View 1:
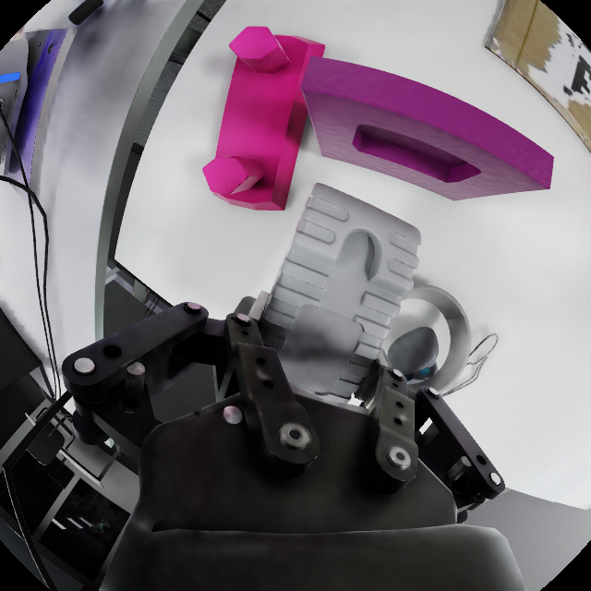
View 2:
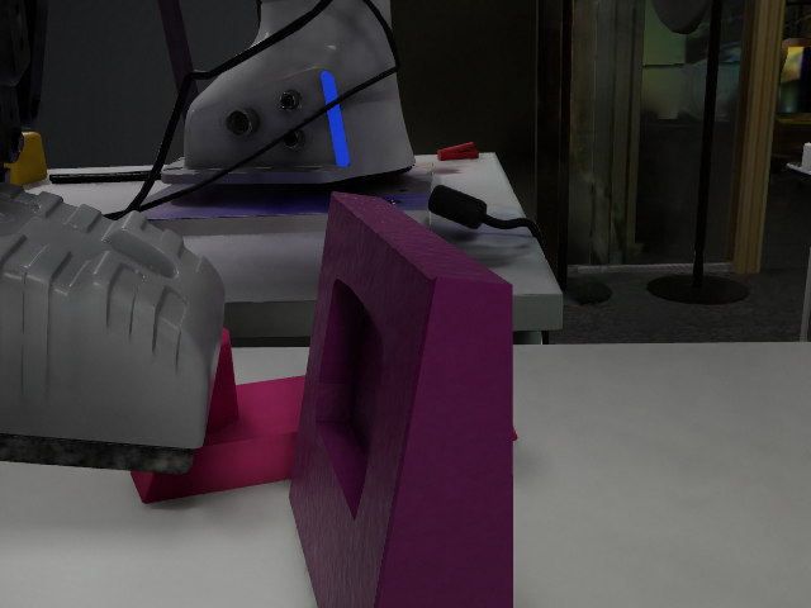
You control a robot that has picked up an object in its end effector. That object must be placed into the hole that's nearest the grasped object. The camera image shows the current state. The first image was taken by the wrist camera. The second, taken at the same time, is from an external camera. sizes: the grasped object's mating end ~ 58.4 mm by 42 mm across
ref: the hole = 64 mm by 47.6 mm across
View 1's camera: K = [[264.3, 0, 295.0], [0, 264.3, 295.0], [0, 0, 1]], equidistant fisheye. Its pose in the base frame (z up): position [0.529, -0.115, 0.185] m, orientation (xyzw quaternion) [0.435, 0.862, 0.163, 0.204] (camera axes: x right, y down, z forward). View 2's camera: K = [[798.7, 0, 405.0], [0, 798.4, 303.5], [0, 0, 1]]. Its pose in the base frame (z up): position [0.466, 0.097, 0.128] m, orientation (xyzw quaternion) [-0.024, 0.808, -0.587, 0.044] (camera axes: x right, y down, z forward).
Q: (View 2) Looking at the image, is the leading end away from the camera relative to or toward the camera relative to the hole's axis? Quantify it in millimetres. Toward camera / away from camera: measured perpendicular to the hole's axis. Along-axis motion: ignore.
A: Away, 15.0 mm
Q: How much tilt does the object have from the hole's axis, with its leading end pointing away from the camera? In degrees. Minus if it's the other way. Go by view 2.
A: -6
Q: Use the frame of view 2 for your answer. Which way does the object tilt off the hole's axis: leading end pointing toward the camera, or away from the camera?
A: Toward
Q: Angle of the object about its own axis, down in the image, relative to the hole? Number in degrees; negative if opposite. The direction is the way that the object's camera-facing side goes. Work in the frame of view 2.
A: +7
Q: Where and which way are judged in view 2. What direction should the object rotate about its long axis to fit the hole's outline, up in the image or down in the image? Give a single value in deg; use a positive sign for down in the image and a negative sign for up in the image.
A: -7
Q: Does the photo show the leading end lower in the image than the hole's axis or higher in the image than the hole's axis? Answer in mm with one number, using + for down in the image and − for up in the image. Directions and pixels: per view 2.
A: -5.6
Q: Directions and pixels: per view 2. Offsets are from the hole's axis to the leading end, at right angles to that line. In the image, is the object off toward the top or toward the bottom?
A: Top
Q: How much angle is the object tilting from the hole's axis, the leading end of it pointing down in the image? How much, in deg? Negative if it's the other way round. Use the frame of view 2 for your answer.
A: +2
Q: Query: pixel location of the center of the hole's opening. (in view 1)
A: (413, 156)
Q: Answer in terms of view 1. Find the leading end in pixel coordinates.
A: (367, 204)
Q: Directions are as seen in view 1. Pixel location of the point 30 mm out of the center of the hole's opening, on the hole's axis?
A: (399, 210)
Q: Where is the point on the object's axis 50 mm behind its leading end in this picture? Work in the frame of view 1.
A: (329, 293)
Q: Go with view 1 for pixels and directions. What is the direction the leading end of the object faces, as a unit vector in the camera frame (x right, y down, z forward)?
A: [0.37, -0.88, -0.31]
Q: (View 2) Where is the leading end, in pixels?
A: (217, 354)
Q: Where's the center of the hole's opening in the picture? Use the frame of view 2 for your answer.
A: (344, 383)
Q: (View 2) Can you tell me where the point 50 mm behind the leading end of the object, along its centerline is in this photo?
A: (20, 334)
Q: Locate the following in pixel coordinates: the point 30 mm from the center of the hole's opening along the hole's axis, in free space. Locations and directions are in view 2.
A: (229, 376)
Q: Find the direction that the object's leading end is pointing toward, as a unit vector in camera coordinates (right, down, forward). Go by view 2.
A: [0.97, 0.12, 0.19]
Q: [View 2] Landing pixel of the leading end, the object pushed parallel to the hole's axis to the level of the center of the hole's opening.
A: (333, 362)
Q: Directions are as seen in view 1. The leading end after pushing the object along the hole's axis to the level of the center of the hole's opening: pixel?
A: (383, 145)
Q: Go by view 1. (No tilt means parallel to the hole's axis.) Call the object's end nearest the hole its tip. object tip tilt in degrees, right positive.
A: 7
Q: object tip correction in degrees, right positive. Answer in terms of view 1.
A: -7
